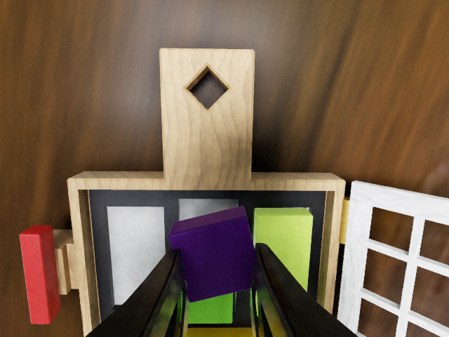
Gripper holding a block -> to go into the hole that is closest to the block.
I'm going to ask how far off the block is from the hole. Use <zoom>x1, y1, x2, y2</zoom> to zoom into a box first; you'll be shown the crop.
<zoom>130, 147, 320, 337</zoom>
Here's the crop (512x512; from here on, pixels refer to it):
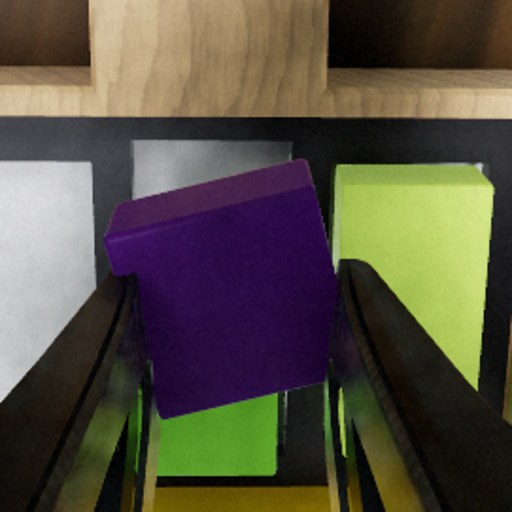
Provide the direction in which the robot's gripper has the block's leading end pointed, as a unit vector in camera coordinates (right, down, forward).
[-0.03, -0.22, 0.98]
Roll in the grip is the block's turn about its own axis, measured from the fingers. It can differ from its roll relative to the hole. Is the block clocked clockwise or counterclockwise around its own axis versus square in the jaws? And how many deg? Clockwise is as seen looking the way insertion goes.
counterclockwise, 13.3°
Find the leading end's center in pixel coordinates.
(234, 266)
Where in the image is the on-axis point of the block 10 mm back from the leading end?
(234, 304)
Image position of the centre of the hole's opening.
(211, 215)
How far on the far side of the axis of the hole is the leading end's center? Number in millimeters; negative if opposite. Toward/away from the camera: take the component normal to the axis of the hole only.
-7.7
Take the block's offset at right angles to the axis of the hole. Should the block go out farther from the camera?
Yes
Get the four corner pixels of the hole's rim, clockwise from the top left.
(130, 139), (292, 140), (289, 288), (133, 288)
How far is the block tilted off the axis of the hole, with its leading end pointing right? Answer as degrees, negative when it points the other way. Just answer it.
-0.9
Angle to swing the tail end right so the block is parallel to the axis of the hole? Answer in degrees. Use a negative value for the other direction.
-0.9
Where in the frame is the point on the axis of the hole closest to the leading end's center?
(201, 314)
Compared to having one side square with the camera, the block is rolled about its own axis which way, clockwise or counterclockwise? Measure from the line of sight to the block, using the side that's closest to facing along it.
counterclockwise
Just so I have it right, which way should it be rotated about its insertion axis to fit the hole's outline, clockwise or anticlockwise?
Clockwise
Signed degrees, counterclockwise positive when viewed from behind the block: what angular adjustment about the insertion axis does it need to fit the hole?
-14.5
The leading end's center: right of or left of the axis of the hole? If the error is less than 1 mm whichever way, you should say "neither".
right
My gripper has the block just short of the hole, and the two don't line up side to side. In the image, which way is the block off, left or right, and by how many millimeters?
Right, 4.2 mm
